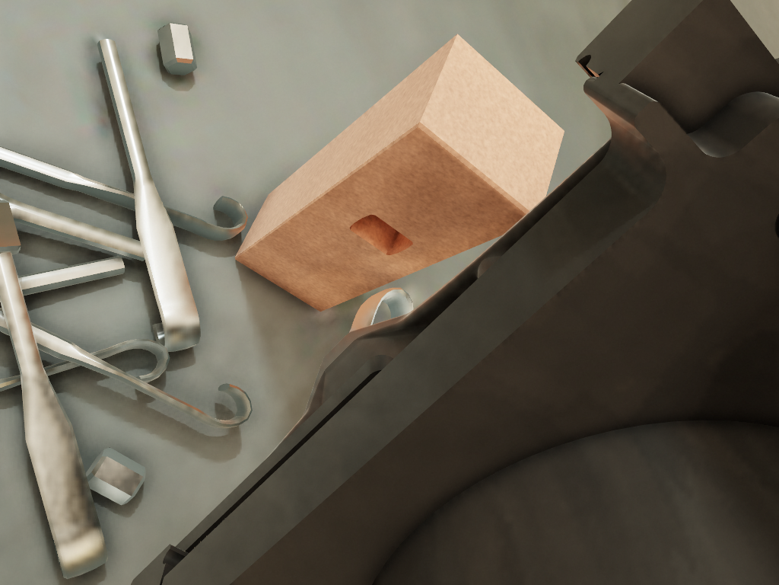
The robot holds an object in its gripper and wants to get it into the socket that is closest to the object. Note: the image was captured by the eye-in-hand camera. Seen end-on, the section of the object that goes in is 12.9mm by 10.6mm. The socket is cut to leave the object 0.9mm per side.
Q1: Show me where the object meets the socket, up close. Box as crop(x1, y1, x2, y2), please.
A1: crop(300, 190, 510, 400)
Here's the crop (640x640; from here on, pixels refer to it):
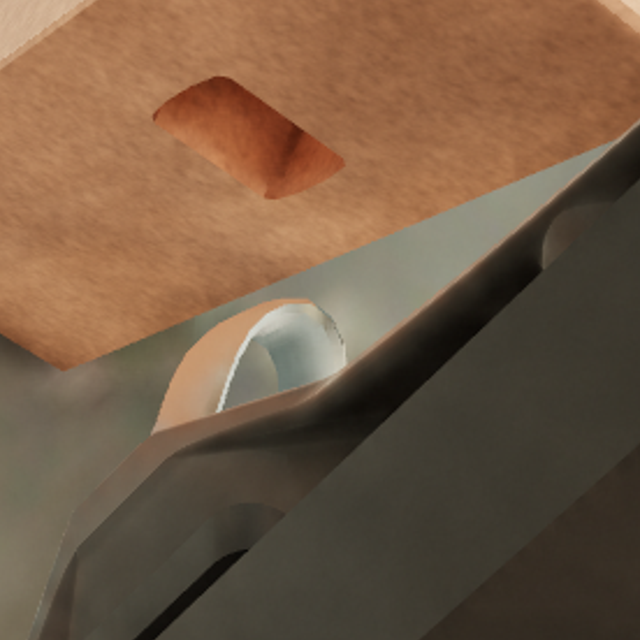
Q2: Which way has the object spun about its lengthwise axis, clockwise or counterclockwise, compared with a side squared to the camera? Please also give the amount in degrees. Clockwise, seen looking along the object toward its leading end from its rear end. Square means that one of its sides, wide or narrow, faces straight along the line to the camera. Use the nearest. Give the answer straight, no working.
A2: Clockwise, 24°
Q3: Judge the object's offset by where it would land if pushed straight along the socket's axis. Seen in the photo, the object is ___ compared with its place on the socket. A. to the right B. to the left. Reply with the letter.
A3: A
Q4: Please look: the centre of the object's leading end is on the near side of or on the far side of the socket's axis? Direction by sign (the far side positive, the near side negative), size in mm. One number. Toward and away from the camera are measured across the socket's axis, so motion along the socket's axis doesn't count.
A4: +17.2
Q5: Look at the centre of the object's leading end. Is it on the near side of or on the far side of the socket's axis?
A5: Far side
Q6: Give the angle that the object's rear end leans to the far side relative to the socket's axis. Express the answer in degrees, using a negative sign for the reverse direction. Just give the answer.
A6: -3
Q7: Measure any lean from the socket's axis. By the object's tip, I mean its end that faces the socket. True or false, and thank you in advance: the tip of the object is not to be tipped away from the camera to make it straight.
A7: True
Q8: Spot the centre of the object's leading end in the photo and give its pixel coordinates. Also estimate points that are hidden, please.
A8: (292, 317)
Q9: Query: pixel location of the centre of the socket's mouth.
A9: (247, 140)
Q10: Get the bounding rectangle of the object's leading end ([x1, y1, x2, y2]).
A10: [242, 286, 344, 347]
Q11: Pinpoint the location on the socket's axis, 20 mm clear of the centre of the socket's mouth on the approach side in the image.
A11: (166, 334)
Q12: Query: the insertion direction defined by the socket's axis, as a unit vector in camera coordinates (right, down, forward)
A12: [0.33, -0.83, 0.45]
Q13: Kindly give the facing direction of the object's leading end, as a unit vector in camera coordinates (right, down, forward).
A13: [0.36, -0.79, 0.50]
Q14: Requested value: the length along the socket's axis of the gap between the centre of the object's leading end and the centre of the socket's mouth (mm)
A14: 5.5 mm
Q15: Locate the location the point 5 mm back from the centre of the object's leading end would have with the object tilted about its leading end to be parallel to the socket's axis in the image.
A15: (275, 362)
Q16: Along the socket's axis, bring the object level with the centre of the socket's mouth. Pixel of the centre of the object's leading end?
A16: (311, 268)
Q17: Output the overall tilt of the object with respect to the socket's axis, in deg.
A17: 4°
